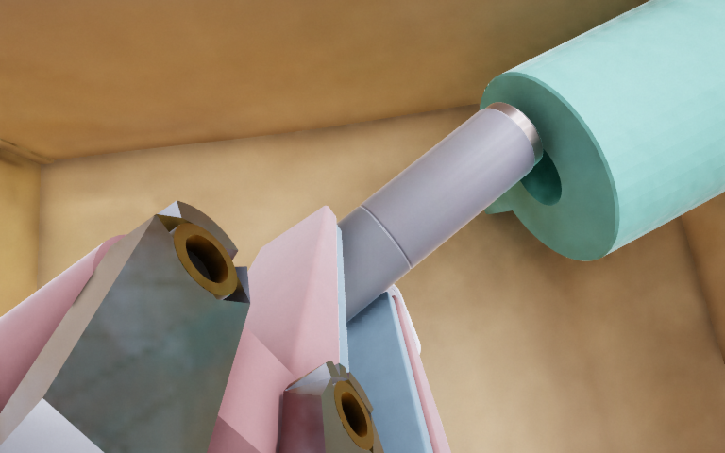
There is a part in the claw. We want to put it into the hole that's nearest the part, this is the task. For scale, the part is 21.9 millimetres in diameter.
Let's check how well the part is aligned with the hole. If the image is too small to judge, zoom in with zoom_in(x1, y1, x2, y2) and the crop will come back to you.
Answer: zoom_in(300, 0, 690, 390)
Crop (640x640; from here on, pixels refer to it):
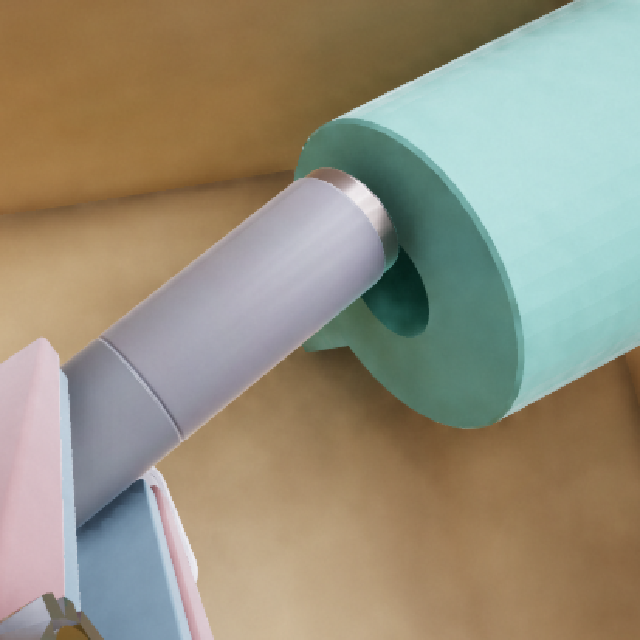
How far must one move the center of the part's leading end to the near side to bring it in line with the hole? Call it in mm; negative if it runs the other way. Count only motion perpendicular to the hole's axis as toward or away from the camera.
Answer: -8.7
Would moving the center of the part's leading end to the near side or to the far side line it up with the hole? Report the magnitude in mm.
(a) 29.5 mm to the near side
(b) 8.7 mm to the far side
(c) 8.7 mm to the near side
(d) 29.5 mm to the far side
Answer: b
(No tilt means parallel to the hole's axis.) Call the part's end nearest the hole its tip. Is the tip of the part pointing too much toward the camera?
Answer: No
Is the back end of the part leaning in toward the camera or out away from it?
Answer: toward
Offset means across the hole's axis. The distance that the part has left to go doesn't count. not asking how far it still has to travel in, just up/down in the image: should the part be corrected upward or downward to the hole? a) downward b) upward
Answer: a
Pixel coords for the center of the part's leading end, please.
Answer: (350, 219)
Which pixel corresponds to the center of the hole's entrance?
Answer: (385, 282)
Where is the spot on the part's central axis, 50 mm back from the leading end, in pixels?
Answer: (122, 403)
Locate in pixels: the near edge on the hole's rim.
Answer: (417, 269)
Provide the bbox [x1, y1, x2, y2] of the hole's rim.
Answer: [347, 225, 429, 337]
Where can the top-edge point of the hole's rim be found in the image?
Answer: (356, 227)
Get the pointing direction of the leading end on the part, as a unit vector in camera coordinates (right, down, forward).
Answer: [0.78, -0.62, 0.10]
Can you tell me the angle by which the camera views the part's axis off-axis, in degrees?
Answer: 61 degrees
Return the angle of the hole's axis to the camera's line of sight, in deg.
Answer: 63 degrees
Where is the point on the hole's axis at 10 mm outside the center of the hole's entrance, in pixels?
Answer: (337, 306)
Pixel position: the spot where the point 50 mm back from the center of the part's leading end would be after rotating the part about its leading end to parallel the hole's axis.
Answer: (88, 352)
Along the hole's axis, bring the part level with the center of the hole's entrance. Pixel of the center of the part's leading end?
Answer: (374, 207)
